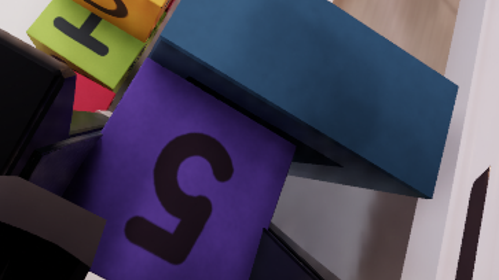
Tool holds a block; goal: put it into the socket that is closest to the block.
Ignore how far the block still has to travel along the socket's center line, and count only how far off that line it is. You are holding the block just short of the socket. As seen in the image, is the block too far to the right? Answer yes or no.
No

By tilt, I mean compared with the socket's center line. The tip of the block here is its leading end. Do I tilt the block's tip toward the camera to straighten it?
Yes.

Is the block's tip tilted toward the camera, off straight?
No.

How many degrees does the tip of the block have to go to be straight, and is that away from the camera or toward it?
4.2°, toward the camera
